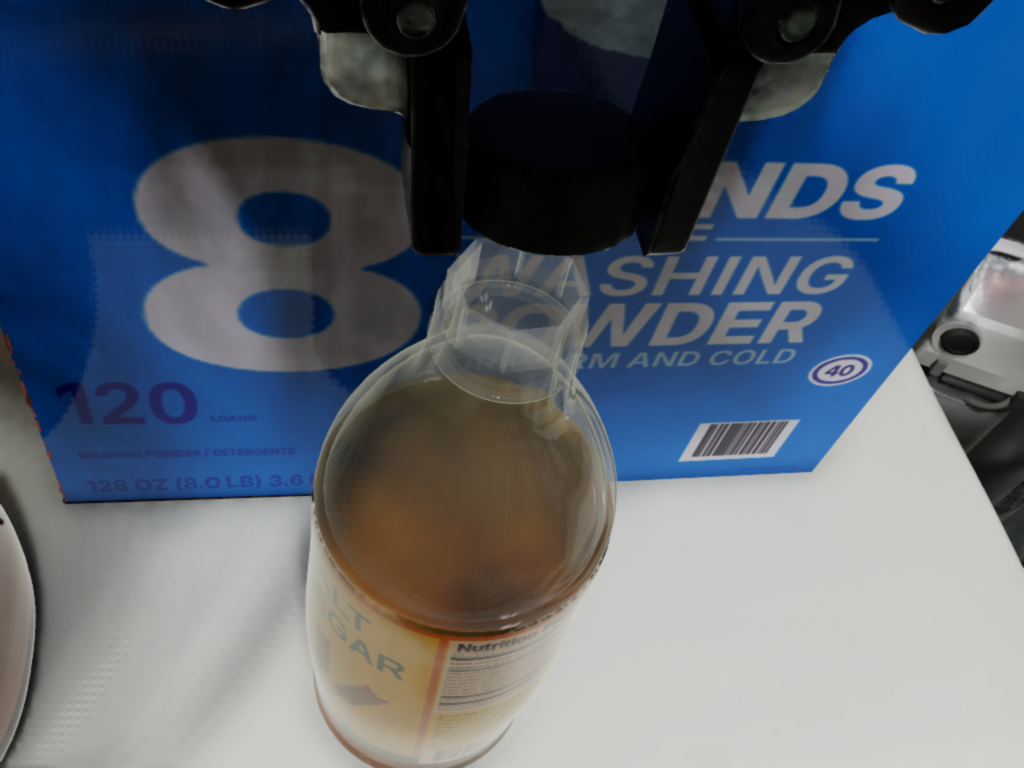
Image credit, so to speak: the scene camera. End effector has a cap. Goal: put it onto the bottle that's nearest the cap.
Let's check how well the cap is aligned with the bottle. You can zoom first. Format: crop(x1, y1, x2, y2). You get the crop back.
crop(340, 80, 670, 410)
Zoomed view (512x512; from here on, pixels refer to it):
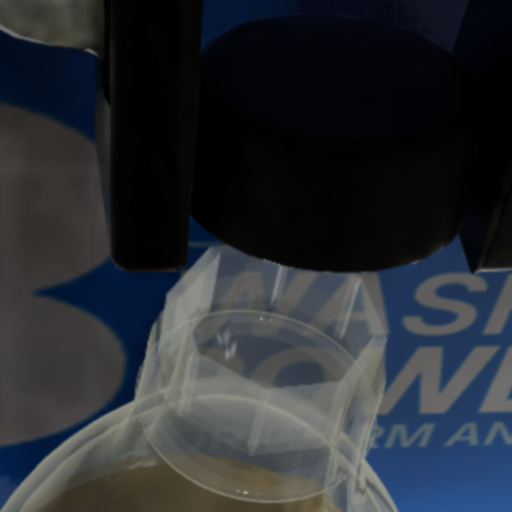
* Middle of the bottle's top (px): [277, 315]
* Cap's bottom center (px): [323, 191]
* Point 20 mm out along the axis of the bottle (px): [313, 176]
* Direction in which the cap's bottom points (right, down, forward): [-0.08, 0.74, 0.67]
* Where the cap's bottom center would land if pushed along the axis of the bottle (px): [294, 297]
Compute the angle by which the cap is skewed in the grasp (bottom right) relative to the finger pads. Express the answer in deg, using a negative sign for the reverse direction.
1
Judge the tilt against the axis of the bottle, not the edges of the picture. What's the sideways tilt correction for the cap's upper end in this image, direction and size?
Right, 7°
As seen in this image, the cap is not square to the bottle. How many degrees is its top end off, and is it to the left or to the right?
7 degrees, to the left
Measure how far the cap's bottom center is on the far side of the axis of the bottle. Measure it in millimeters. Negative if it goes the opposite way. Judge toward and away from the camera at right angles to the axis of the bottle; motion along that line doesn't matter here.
3.5
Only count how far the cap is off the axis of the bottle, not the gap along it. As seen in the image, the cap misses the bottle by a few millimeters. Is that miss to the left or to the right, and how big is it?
To the right, 1.4 mm
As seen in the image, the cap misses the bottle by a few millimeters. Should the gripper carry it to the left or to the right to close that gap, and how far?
To the left, 1.4 mm
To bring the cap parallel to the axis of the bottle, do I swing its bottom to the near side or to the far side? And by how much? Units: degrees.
9° to the far side
